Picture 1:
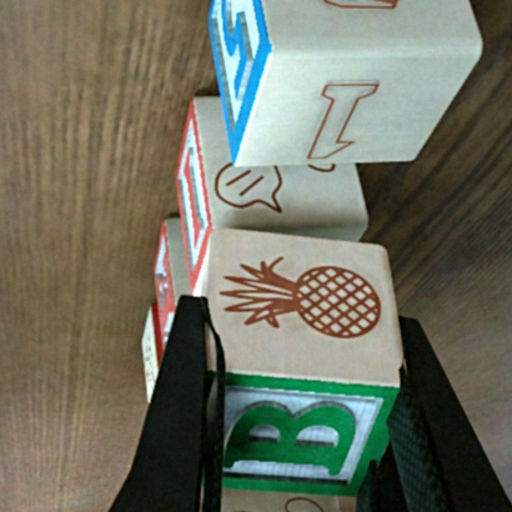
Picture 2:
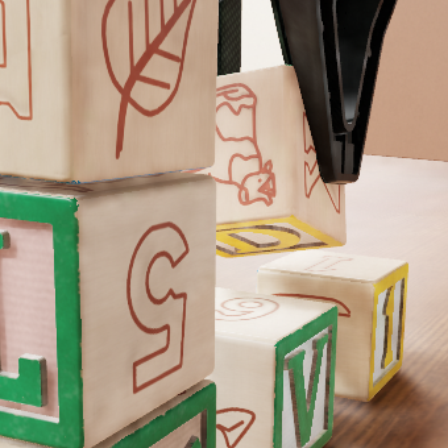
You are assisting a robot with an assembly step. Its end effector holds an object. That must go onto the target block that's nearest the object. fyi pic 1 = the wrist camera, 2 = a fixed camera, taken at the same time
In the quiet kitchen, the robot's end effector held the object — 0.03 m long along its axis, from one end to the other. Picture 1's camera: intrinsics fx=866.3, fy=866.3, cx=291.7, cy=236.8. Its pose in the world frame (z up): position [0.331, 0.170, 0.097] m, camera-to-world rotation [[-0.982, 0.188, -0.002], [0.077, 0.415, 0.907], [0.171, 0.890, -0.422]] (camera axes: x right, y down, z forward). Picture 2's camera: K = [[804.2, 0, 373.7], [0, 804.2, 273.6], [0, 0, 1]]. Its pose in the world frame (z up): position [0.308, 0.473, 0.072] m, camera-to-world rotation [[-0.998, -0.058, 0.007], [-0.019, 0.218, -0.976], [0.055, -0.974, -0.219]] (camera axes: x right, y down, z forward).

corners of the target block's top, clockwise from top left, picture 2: x=127, y=317, x=210, y=284, x=340, y=302, x=277, y=342
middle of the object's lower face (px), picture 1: x=286, y=296
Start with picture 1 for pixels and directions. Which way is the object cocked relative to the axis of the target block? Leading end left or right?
right
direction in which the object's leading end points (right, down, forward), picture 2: [0.04, 0.98, -0.17]
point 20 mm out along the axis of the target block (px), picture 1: x=294, y=362
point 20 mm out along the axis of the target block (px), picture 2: x=242, y=207
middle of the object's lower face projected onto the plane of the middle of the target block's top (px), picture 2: x=255, y=295
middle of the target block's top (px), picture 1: x=276, y=264
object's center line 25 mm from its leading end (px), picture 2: x=254, y=123
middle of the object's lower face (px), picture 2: x=256, y=240
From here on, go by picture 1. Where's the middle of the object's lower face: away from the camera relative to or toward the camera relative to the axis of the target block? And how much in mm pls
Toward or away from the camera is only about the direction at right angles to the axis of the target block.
toward, 12.1 mm
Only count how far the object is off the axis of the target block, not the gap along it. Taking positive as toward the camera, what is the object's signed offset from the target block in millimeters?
+12.1 mm
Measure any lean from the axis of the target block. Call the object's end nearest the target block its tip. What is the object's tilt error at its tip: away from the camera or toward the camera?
The tip is off by 23° away from the camera.
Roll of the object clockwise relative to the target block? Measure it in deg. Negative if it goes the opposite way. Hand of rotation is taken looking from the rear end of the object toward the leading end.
-1
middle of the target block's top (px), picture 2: x=240, y=310
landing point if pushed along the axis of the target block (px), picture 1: x=275, y=237
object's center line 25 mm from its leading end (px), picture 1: x=290, y=414
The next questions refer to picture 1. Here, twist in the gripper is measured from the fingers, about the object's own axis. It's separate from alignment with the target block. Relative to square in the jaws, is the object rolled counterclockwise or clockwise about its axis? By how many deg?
counterclockwise, 3°
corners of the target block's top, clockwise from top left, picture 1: x=211, y=233, x=372, y=224, x=329, y=289, x=190, y=299
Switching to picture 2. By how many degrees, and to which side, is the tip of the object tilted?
2° to the right
